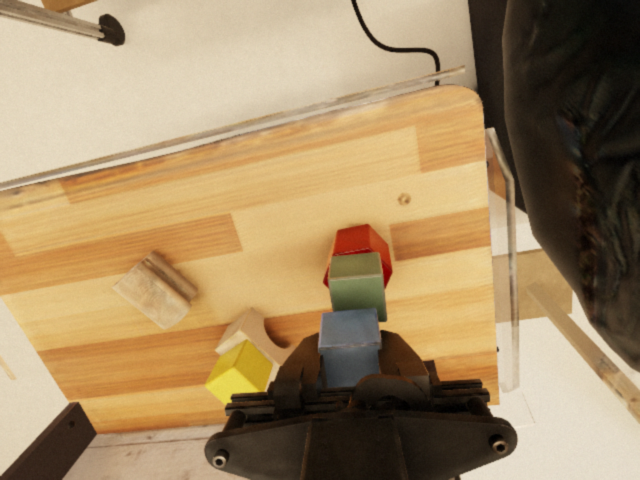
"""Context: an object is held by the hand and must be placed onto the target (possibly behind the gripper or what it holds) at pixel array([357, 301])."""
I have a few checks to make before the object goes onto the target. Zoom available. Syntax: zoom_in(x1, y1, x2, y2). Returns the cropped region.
zoom_in(250, 250, 440, 440)
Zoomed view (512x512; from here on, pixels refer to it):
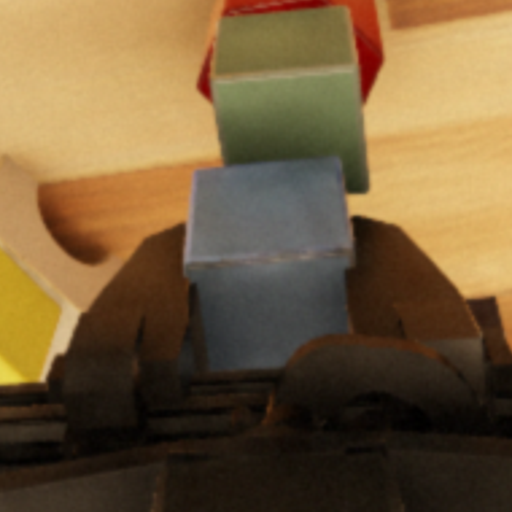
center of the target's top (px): (290, 138)
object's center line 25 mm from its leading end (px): (283, 307)
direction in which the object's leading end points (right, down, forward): [0.00, -0.36, 0.93]
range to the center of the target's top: 18.5 cm
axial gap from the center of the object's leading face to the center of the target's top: 2.8 mm
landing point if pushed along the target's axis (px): (271, 212)

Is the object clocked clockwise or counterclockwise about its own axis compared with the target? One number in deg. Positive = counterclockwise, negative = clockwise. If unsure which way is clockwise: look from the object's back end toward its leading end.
-0.9

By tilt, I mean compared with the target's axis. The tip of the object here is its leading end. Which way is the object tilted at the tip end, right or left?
Left

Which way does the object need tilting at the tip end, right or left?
Right

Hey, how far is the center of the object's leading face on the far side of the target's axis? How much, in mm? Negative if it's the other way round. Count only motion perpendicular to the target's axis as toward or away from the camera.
17.7
